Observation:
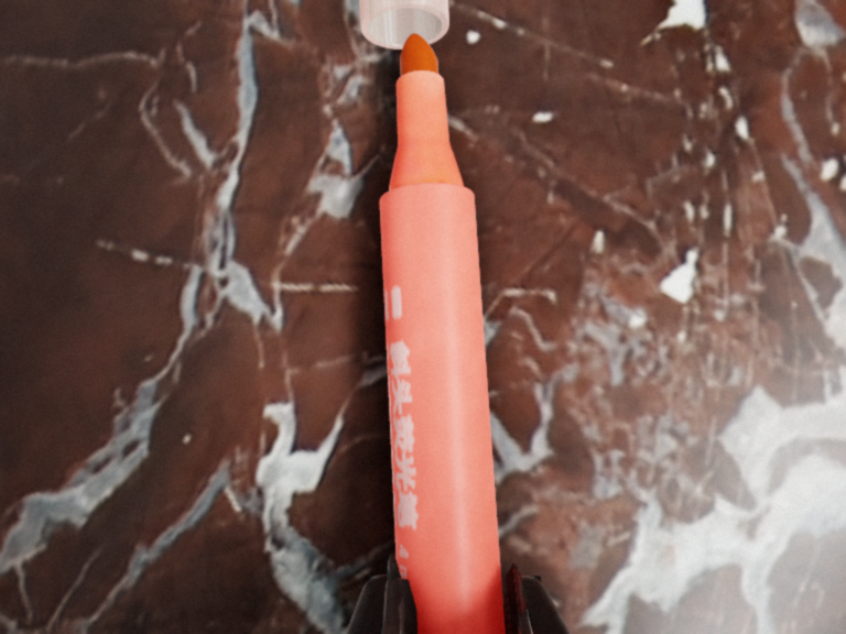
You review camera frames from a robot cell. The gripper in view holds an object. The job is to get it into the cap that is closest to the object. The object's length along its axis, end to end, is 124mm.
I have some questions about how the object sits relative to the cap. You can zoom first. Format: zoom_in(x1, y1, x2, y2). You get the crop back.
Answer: zoom_in(320, 0, 550, 230)
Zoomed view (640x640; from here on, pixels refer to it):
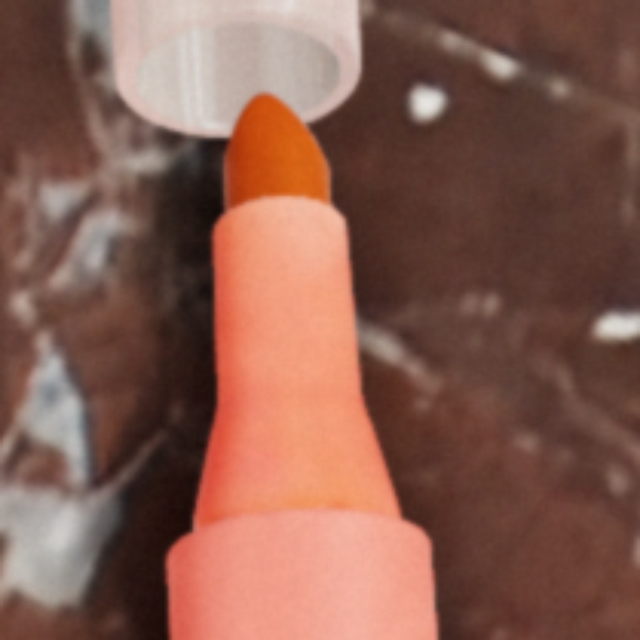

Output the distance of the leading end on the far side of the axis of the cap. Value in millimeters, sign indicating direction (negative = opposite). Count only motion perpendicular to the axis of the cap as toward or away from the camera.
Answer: -0.2

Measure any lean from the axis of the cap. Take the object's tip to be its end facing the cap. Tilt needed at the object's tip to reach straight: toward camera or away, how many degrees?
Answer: Toward, 2.9°

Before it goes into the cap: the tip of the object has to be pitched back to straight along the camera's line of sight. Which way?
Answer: Toward the lens

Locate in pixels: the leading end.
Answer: (272, 114)

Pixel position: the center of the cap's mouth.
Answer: (238, 78)

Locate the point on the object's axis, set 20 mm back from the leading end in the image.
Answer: (292, 444)

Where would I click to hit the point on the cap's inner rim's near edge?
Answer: (234, 25)

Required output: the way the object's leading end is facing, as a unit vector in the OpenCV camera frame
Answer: [-0.06, -0.99, 0.13]

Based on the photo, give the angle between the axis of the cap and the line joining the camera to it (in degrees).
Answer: 61.5

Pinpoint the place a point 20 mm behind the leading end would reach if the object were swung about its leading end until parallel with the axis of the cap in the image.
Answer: (292, 450)

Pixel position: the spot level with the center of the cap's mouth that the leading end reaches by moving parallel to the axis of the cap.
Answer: (270, 74)
